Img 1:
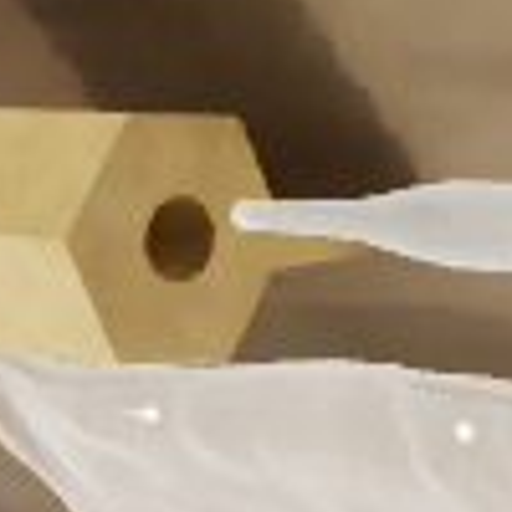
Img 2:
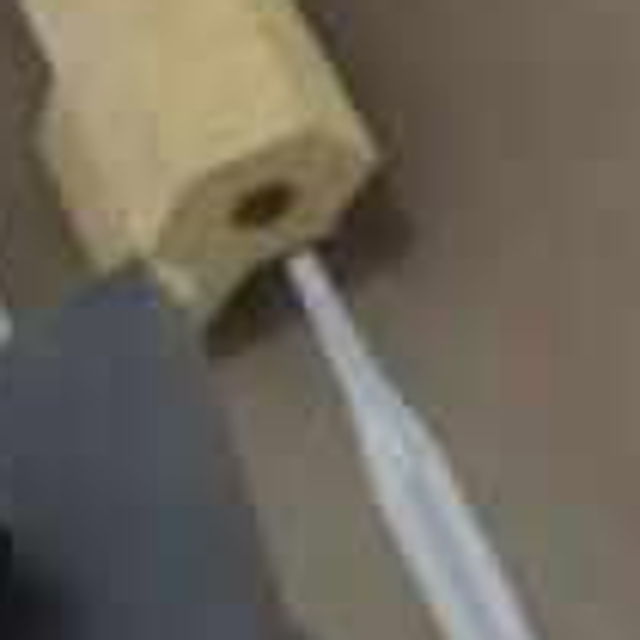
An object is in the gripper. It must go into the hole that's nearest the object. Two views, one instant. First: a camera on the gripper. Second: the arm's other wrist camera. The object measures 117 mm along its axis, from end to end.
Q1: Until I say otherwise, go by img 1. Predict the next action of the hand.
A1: Move the object 3 mm down in the image and 2 mm toward the camera. Then guide it straight in.
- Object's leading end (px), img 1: (243, 214)
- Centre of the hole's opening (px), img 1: (180, 239)
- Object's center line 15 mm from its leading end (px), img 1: (365, 219)
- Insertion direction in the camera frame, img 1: [-0.78, -0.01, 0.63]
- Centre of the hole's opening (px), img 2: (262, 207)
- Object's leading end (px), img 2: (300, 261)
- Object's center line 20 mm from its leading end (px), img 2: (383, 424)
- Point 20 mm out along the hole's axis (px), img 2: (343, 364)
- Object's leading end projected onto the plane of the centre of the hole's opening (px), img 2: (277, 215)
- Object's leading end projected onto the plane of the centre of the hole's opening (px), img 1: (197, 211)
